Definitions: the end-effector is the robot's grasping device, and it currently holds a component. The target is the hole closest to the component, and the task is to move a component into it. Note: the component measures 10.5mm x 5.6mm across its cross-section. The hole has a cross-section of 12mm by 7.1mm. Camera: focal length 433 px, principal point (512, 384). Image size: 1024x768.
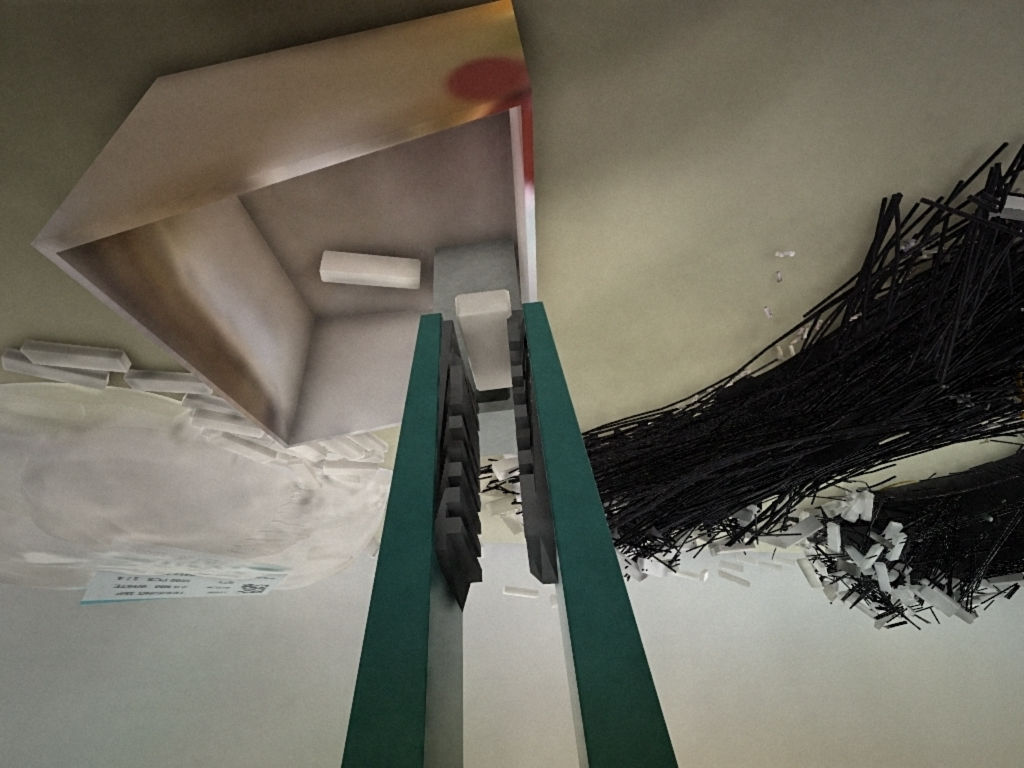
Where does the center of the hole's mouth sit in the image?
(487, 390)
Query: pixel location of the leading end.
(496, 380)
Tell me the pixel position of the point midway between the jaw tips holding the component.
(489, 354)
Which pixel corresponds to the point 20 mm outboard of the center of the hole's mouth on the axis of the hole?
(476, 346)
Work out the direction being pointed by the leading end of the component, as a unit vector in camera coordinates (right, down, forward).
[0.05, 0.45, 0.89]
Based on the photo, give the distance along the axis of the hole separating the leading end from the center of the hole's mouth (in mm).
7
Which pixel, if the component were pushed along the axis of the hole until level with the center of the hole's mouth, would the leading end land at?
(500, 394)
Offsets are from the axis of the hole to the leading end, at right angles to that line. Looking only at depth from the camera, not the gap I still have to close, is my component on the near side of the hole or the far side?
It's on the near side.
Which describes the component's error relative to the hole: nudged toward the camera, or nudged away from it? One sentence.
It's nudged toward the camera.
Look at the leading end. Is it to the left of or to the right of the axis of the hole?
right
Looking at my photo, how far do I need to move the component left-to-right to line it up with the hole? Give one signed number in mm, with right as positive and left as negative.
-3 mm
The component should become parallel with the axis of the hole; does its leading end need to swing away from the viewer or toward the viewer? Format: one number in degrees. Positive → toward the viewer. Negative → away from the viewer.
5
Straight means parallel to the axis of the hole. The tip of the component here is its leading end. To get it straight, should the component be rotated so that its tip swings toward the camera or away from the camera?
Toward the camera
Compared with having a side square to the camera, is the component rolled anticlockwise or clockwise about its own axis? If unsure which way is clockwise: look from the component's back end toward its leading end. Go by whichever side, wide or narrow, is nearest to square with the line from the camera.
clockwise
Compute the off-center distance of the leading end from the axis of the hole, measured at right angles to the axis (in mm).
4
